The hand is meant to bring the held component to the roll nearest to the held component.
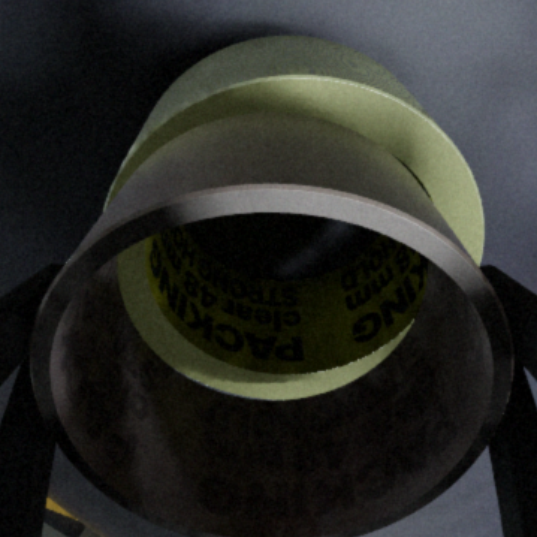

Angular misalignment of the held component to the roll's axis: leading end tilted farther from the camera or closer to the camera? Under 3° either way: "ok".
farther
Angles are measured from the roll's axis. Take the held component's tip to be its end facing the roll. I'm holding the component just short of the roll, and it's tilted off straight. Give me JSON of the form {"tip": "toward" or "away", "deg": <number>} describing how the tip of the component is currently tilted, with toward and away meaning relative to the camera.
{"tip": "away", "deg": 6}
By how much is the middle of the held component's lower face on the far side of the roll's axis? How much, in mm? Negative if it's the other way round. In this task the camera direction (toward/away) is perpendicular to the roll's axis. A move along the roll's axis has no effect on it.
-0.7
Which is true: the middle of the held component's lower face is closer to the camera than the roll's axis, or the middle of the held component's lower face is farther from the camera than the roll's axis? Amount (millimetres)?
closer, 0.7 mm
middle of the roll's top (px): [295, 268]
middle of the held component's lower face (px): [272, 282]
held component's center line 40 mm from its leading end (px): [271, 387]
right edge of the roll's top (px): [485, 248]
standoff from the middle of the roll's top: 6.5 mm
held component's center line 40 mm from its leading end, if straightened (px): [277, 404]
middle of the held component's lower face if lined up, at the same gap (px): [296, 283]
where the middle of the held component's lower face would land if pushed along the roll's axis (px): [271, 267]
